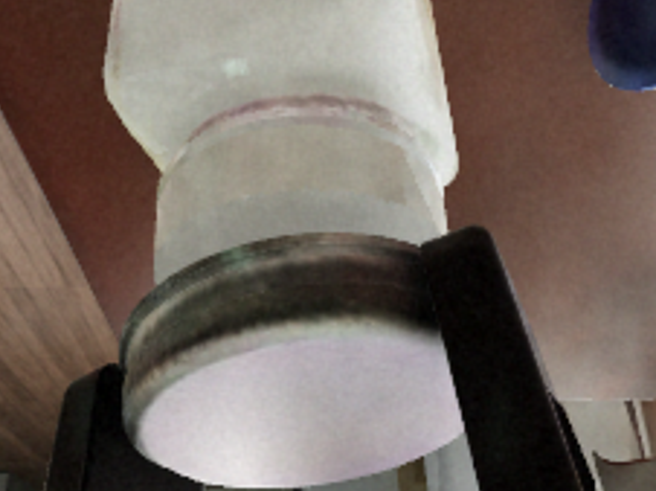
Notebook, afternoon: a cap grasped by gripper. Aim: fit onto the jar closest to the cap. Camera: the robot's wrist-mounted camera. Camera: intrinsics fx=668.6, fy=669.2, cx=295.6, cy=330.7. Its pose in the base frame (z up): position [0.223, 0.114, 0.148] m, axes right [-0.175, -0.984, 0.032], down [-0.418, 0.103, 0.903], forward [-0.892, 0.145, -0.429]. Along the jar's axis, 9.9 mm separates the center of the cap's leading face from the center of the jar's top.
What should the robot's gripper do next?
Tilt the cap's back end 4° left and 7° away from the camera, pivoting on its leading end. Then guide it straight on.

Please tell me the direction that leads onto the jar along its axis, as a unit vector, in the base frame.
[0.00, 0.00, -1.00]

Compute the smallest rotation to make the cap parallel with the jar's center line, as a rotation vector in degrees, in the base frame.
[-5, -6, 0]

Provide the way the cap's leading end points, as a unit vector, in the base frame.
[-0.10, 0.09, -0.99]

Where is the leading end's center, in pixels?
(302, 347)

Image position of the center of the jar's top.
(301, 279)

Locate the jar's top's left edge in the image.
(154, 285)

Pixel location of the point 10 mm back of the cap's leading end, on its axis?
(311, 420)

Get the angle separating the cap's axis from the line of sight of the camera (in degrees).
60

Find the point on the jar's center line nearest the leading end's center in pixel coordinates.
(304, 348)

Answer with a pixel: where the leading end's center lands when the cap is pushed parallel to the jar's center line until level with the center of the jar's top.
(299, 278)
